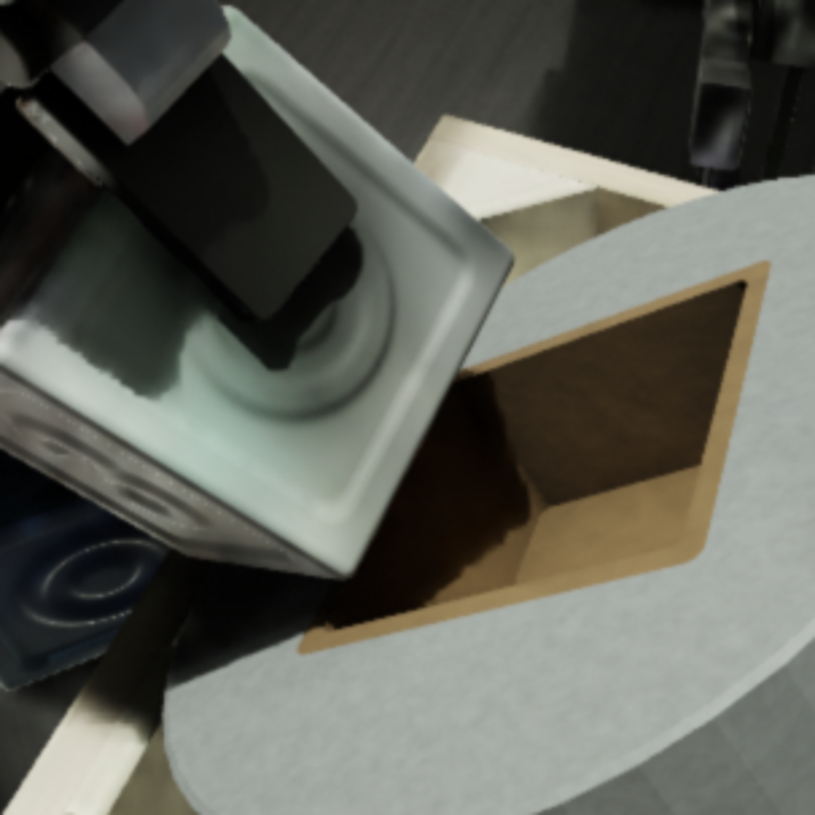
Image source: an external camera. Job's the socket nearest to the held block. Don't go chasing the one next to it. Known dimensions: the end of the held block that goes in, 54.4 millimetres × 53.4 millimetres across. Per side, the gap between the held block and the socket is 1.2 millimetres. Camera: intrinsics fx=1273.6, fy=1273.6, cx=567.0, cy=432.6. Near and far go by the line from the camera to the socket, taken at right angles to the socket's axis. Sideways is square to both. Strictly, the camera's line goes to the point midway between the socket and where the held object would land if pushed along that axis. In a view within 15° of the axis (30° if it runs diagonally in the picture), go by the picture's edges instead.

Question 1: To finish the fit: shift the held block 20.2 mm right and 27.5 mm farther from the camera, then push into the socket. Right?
Not yet. That move goes the wrong way. Swing the held block's tail end 15° right and 5° farther from the camera, pivoting on its leading end. Twist it 24° counterclockwise, as seen from its tail end. Shift the held block 20.2 mm right and 27.5 mm closer to the camera. Then slide it straight in.
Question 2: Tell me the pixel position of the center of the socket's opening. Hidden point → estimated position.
[543, 448]
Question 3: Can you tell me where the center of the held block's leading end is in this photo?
[348, 416]
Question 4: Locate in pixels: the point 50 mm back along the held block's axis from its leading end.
[67, 218]
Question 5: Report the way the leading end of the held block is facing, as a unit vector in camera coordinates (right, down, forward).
[0.67, 0.53, 0.53]
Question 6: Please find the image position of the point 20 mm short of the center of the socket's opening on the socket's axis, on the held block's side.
[467, 339]
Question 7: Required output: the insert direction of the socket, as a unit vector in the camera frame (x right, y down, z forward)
[0.50, 0.73, 0.46]
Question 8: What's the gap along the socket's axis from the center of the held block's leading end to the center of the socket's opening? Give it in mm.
10.6 mm
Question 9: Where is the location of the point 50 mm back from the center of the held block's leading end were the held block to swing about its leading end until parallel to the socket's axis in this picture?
[137, 146]
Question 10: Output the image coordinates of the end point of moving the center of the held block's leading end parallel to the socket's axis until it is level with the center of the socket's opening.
[387, 465]
